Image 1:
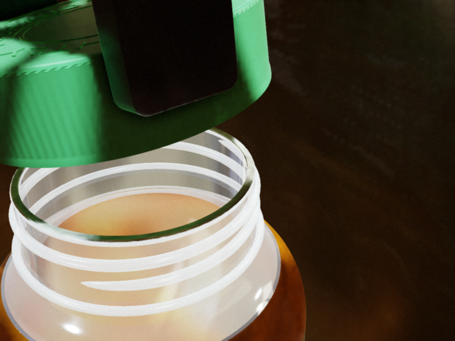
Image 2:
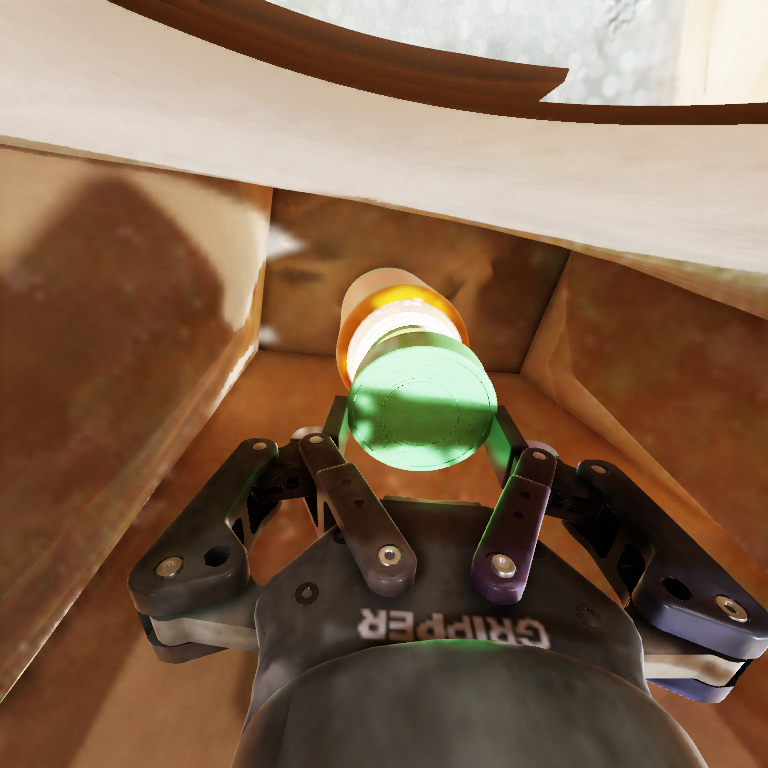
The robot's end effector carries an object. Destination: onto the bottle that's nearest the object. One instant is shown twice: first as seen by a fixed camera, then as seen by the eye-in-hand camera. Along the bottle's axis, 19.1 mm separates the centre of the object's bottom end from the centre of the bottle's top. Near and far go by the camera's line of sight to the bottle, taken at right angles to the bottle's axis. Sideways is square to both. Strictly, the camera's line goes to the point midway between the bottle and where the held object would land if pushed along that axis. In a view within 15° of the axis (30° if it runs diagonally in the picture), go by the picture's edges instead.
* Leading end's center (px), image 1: (126, 96)
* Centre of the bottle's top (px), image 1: (136, 166)
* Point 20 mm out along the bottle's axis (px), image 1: (127, 91)
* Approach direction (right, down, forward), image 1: [0.02, 0.87, 0.49]
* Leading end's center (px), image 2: (419, 394)
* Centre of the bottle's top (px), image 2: (413, 378)
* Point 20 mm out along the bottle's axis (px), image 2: (418, 393)
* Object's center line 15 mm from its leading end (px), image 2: (420, 411)
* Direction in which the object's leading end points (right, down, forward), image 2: [0.05, -0.50, 0.87]
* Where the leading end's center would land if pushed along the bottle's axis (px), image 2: (413, 379)
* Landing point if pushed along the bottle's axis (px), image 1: (134, 167)
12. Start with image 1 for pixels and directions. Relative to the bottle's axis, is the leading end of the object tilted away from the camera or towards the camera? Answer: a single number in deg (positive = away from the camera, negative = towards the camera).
-3
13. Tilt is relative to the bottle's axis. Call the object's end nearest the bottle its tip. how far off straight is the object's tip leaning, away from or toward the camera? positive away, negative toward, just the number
-3°
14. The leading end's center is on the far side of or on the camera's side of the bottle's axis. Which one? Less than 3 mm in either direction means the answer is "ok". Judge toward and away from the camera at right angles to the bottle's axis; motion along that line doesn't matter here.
ok
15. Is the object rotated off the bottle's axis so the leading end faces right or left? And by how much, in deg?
Right, 9°
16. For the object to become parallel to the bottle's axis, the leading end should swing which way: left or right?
Left
